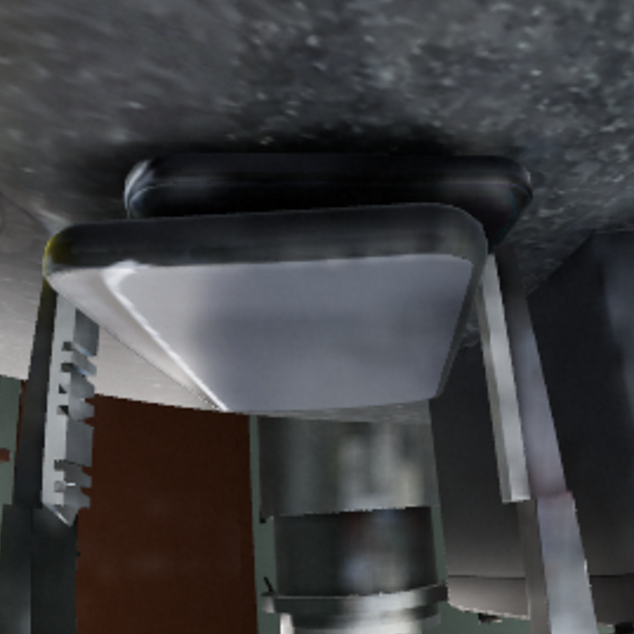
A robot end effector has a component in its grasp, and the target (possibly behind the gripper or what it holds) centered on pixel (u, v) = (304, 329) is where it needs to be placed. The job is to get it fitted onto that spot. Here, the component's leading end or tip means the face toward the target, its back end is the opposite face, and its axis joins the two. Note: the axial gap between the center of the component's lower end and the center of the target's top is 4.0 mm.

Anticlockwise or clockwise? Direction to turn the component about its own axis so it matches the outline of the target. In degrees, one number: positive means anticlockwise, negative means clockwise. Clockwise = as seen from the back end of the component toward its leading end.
-11.7
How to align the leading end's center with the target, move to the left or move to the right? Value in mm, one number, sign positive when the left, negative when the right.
-0.7
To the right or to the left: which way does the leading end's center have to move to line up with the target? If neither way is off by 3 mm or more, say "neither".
neither
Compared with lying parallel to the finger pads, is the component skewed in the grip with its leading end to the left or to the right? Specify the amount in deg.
Right, 0.1°
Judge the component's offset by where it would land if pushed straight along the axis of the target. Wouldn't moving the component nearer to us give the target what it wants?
No
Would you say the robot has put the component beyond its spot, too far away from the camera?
No
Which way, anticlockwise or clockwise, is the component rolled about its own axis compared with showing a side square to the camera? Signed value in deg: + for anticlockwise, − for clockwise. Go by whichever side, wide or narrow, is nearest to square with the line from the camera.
6.3
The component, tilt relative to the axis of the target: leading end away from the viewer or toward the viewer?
Toward
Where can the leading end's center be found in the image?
(301, 329)
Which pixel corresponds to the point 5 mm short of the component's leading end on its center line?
(302, 349)
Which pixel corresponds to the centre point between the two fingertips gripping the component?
(274, 282)
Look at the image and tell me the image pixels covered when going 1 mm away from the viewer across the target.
1.1
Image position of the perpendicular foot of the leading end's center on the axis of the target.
(304, 343)
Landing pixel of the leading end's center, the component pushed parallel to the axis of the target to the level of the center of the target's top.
(300, 314)
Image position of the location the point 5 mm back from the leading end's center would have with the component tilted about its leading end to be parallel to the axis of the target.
(302, 349)
